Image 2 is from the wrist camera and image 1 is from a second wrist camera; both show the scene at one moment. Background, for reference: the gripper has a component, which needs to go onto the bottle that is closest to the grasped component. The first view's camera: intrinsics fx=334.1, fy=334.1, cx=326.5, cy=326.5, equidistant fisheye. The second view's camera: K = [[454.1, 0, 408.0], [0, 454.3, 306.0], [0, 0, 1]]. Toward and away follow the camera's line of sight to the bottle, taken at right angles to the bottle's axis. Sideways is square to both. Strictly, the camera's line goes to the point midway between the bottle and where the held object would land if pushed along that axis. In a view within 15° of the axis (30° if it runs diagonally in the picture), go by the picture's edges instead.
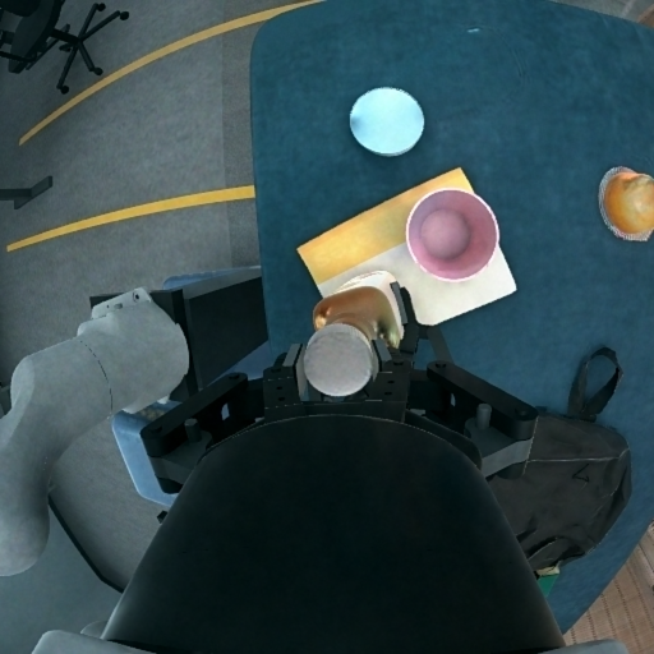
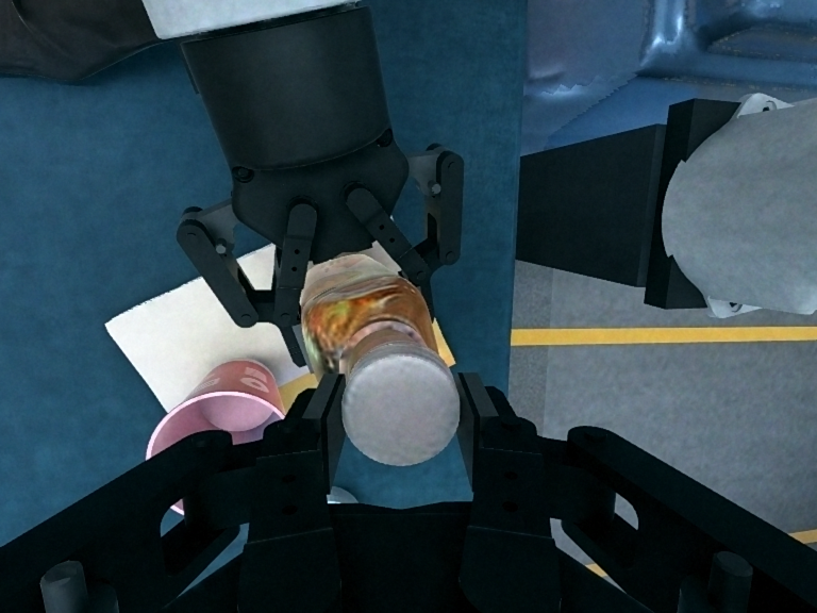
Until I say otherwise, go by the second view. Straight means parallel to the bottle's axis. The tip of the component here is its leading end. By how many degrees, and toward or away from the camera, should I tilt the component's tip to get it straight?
6 degrees, toward the camera.
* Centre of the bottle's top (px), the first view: [344, 345]
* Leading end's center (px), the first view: [338, 354]
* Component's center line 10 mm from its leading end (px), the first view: [338, 361]
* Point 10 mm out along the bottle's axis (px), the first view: [341, 350]
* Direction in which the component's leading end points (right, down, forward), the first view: [0.03, -0.27, 0.96]
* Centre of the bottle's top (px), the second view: [390, 375]
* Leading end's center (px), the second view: [401, 392]
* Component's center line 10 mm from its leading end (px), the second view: [401, 404]
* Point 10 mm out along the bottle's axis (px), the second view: [396, 384]
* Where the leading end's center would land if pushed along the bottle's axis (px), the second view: [391, 375]
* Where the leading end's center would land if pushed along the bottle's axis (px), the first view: [344, 345]
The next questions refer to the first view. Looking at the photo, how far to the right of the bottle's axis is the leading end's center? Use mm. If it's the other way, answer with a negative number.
-0.2
